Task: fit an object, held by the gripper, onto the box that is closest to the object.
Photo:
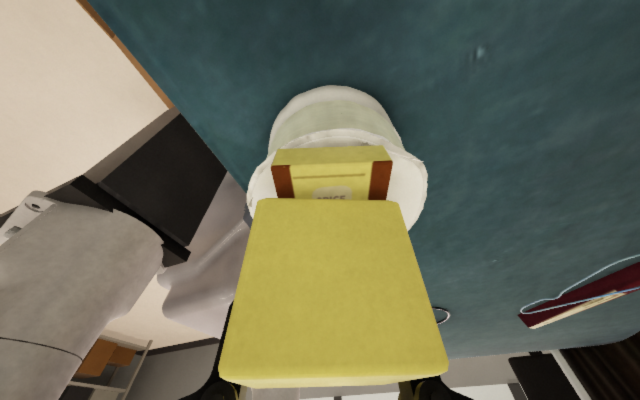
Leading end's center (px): x=323, y=236
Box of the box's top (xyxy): [268, 161, 397, 284]
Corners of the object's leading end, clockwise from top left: x=259, y=195, x=396, y=199, x=365, y=263, x=272, y=262
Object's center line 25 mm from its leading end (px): x=324, y=275
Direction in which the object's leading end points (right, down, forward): [-0.02, -0.75, 0.66]
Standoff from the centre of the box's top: 4.7 mm
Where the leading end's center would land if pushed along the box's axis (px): x=323, y=230
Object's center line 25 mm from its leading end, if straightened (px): x=324, y=273

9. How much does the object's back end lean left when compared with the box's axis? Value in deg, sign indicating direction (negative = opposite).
-1

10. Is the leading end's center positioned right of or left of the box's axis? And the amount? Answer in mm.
6.7 mm left

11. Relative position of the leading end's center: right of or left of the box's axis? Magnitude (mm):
6.7 mm left

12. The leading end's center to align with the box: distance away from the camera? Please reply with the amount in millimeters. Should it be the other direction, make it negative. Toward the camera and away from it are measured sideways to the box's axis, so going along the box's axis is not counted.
10.8

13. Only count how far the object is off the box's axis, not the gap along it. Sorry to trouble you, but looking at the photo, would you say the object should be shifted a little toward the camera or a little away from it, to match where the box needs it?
away

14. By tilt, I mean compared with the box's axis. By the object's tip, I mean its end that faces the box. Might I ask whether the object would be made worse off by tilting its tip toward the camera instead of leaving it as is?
Yes

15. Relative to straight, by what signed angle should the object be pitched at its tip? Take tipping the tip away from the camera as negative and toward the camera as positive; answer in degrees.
-6°

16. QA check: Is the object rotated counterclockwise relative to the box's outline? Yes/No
No
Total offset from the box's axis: 12.7 mm
